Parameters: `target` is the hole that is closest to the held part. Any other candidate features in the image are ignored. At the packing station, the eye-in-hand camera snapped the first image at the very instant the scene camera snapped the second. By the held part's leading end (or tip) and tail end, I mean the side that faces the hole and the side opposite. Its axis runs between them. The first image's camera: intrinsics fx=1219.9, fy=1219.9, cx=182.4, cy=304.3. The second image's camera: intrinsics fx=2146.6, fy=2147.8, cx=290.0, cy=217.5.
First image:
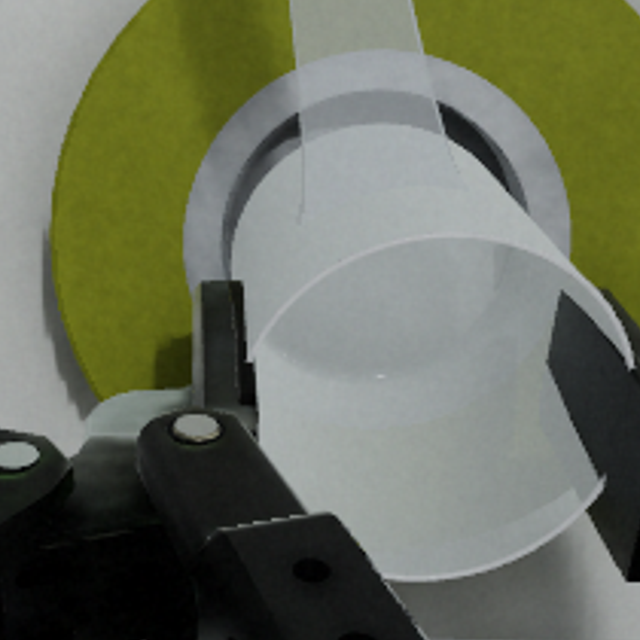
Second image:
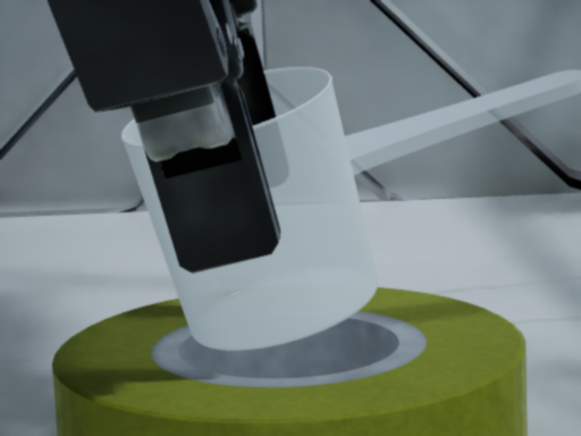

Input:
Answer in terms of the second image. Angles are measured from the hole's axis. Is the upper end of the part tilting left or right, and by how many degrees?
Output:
Left, 13 degrees
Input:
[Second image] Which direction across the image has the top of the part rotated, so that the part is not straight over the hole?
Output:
Left
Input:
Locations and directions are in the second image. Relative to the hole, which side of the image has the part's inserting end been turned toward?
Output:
Right
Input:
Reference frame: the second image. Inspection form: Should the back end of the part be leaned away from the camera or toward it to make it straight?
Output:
The back end should be leaned 5° away from the camera.
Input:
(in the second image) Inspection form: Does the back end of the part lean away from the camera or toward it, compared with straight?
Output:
The back end leans 5° toward the camera.
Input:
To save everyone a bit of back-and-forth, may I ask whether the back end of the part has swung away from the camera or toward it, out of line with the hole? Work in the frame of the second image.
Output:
Toward
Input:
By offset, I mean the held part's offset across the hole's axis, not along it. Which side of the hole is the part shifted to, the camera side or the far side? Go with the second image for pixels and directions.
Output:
The far side, 1.1 mm.
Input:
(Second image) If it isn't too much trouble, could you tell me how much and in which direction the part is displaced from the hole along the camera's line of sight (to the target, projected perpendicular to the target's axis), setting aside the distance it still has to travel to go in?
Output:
1.1 mm away from the camera
